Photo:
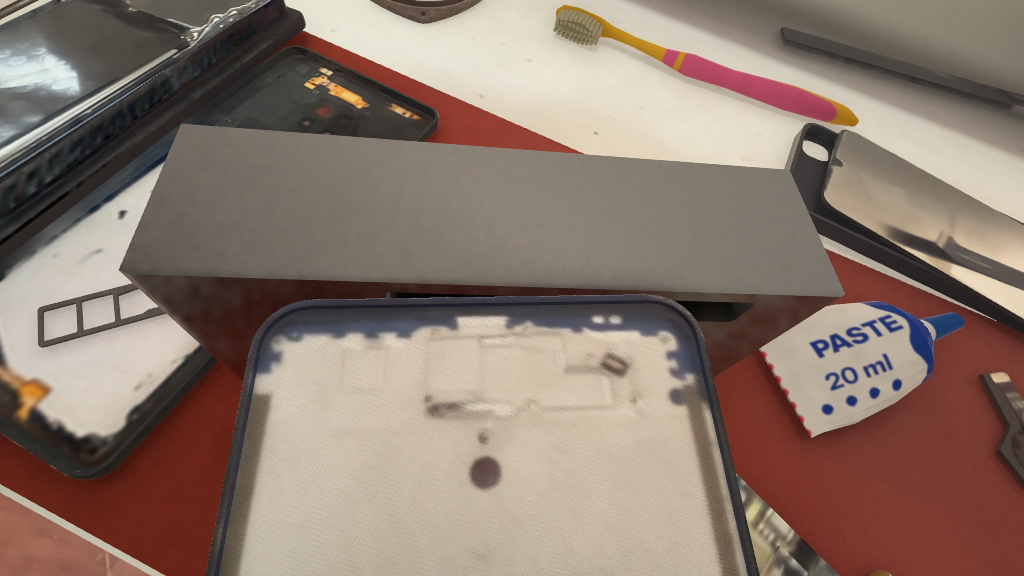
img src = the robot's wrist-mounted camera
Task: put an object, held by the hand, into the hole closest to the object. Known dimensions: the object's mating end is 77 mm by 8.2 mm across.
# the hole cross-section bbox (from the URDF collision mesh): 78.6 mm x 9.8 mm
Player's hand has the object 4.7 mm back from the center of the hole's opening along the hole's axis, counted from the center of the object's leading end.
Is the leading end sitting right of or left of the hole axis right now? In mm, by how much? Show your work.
Leading end at (484, 303), hole at (576, 308)
Gap along the axis ≈ 4.7 mm
Pushed straight in, it lands at (483, 281)
Its miss has a component of 89.7 px left
Scale that way ≈ 4.97 px/mm
Offset = 89.7 / 4.97 = 18.0 mm
Answer: left, 18.0 mm

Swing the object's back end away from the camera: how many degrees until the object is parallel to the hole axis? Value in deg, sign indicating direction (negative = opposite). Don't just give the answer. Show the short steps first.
Leading end at (484, 303)
30 mm back along its center line: (488, 479)
If it were straight, that would be at (487, 478)
The difference has a component of 2.5 px farther from the camera
At about 1.14 px/mm, that's 2.5 / 1.14 = 2.2 mm
Its back end leans asin(2.2 / 30) = 4° that way, so its leading end points closer to the camera
Answer: -4

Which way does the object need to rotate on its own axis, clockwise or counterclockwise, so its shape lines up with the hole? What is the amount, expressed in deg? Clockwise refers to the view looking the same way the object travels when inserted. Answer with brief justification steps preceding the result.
Across its leading end, its midline runs from (290, 307) to (665, 300)
Matched to the hole, that would run from (285, 301) to (660, 306)
So it's rolled about 4° counterclockwise
Answer: clockwise, 4°

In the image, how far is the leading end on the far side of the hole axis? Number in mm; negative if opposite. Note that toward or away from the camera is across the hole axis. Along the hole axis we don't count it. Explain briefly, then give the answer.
Leading end at (484, 303), hole at (576, 308)
Gap along the axis ≈ 4.7 mm
Pushed straight in, it lands at (483, 281)
Its miss has a component of 33.9 px closer to the camera
Scale that way ≈ 2.35 px/mm
Offset = 33.9 / 2.35 = 14.4 mm
Answer: -14.4

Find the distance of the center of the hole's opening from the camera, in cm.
10.1 cm

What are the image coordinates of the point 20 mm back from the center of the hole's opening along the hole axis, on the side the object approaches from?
(587, 401)

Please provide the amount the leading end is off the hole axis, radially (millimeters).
23.1 mm
